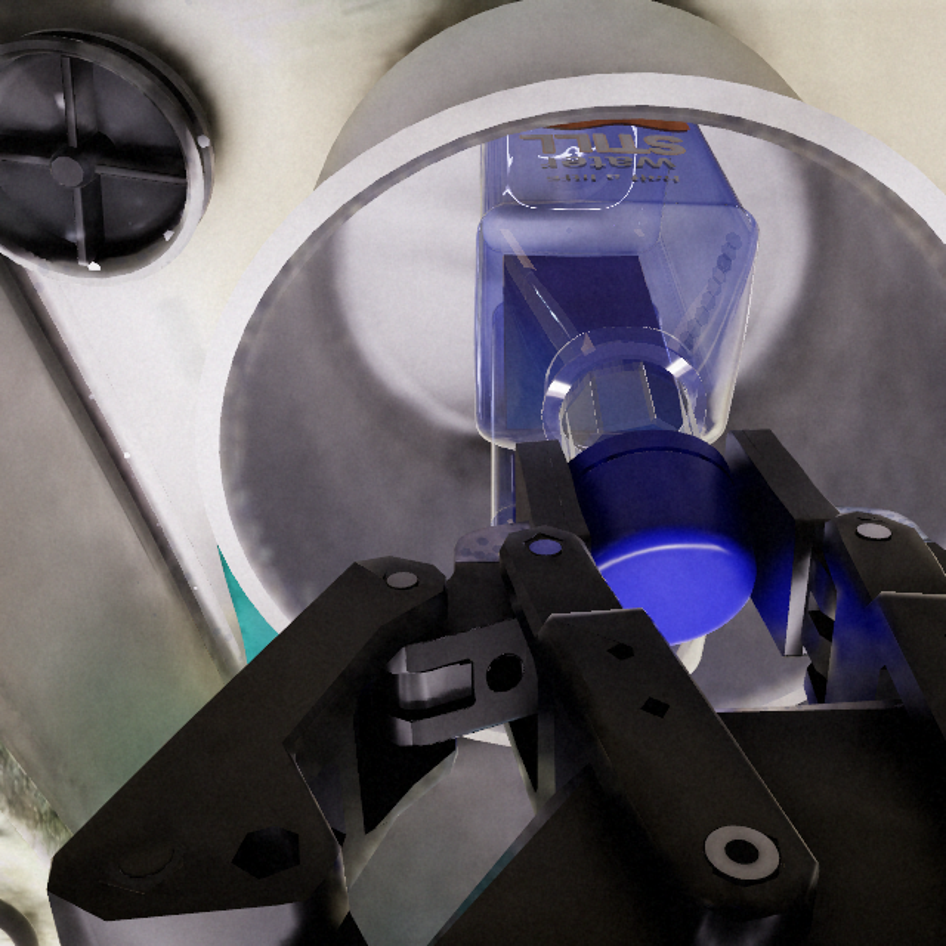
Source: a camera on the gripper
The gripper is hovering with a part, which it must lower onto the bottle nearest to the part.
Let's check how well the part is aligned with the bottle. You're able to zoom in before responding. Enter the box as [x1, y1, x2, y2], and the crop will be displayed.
[470, 360, 790, 680]
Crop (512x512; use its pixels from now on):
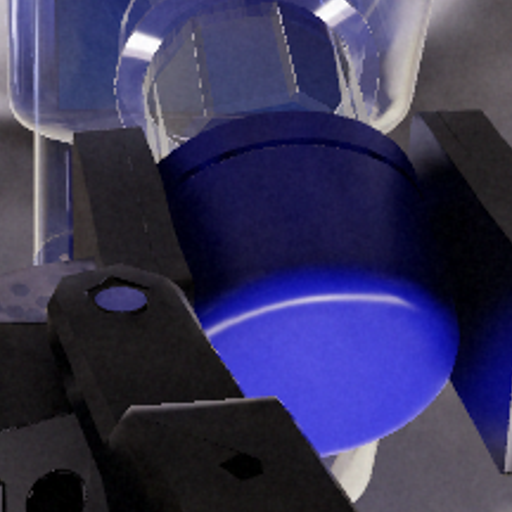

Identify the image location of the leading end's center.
[272, 216]

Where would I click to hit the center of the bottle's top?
[267, 188]

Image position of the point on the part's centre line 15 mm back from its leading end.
[296, 324]

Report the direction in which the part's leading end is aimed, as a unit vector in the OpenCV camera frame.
[-0.05, -0.71, 0.70]

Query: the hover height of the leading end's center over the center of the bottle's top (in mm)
5.3

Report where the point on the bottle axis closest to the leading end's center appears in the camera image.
[272, 218]

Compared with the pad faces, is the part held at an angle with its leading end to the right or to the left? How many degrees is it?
0°

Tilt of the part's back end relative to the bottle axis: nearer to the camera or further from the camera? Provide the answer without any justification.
further

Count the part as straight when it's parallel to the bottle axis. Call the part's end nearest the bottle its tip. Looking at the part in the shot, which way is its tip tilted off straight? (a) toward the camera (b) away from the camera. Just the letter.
a

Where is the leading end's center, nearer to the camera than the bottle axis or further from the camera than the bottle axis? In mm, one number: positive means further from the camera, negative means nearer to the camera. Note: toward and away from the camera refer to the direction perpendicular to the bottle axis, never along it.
-0.2

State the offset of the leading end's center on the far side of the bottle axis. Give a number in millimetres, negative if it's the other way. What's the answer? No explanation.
-0.2
